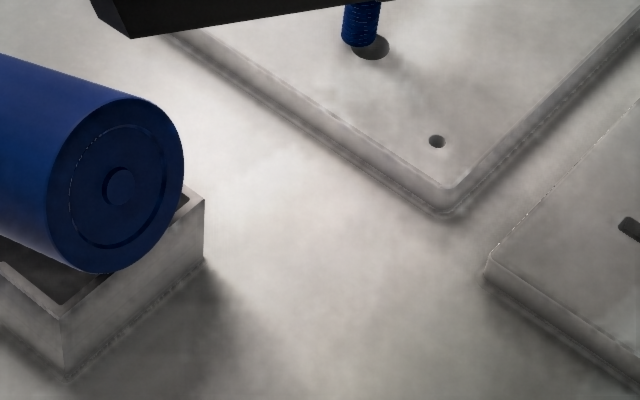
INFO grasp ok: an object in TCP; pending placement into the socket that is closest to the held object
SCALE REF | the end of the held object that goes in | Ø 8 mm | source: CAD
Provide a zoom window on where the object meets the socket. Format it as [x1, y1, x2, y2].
[300, 0, 410, 110]
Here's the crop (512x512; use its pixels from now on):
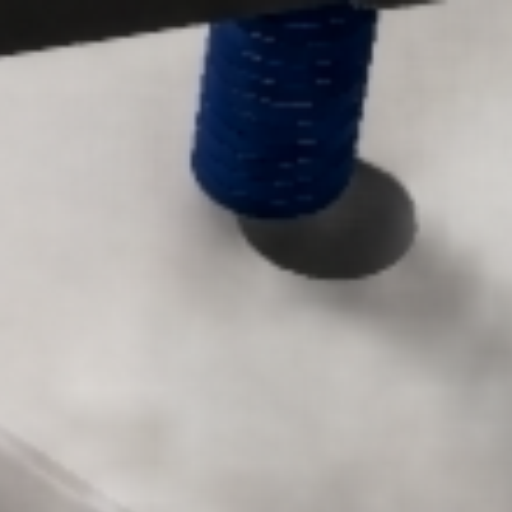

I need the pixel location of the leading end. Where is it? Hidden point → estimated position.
(271, 168)

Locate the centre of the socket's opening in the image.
(327, 214)

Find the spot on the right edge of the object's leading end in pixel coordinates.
(352, 180)

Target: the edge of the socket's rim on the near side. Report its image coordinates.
(317, 276)

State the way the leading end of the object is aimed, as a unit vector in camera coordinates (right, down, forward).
[-0.09, 0.63, 0.77]

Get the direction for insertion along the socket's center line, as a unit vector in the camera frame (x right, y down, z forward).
[-0.09, 0.63, 0.77]

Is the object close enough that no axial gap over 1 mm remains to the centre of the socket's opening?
Yes

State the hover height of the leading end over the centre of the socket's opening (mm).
1 mm

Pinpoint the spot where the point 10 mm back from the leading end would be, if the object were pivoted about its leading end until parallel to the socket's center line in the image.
(293, 18)

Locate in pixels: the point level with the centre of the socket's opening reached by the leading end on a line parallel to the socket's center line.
(270, 175)

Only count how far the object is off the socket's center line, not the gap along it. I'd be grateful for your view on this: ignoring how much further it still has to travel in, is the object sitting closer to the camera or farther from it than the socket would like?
farther

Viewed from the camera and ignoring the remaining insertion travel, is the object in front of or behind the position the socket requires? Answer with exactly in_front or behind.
behind
